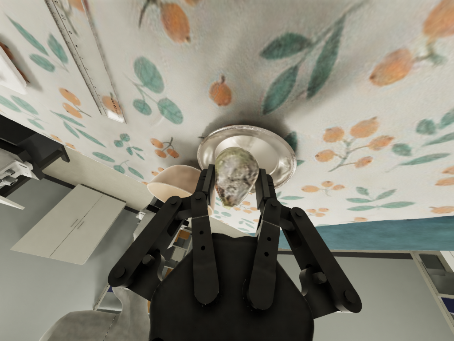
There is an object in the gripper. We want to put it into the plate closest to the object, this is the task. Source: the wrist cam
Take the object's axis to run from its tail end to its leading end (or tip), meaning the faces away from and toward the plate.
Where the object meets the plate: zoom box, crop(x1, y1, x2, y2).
crop(160, 0, 390, 230)
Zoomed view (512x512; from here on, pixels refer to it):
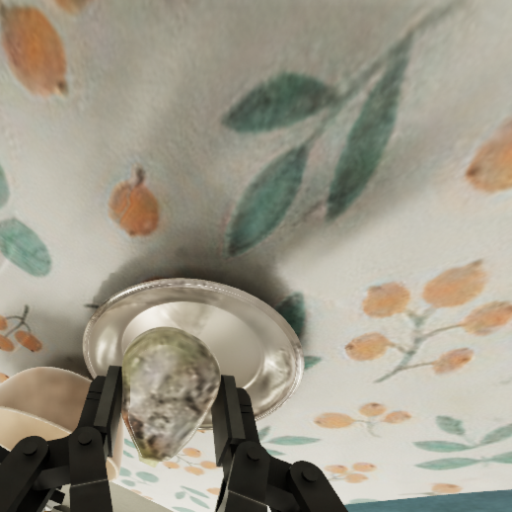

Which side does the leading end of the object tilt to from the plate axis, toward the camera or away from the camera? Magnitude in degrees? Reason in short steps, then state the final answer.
If it were straight, the object would be seen about 55° from end-on
It's seen about 41° from end-on
Its tail end leans 55 - 41 = 14° toward the camera, so its leading end points away from the camera
=> away, 14°

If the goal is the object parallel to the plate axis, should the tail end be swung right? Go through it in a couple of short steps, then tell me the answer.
Leading end at [167, 397]
10 mm back along its center line: [167, 411]
If it were straight, that would be at [163, 414]
The difference has a component of 2.6 px right
At about 2.05 px/mm, that's 2.6 / 2.05 = 1.3 mm
Its tail end leans asin(1.3 / 10) = 7° that way, so its leading end points left
=> no

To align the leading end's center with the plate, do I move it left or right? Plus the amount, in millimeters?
right, 7.5 mm

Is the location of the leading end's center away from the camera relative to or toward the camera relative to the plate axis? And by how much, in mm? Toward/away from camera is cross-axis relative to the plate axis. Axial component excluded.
toward, 29.1 mm

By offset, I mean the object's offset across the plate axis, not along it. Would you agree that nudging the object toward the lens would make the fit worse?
Yes
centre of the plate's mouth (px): [185, 374]
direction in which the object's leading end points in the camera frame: [0.06, -0.61, 0.79]
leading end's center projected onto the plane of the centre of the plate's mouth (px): [179, 341]
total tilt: 16°
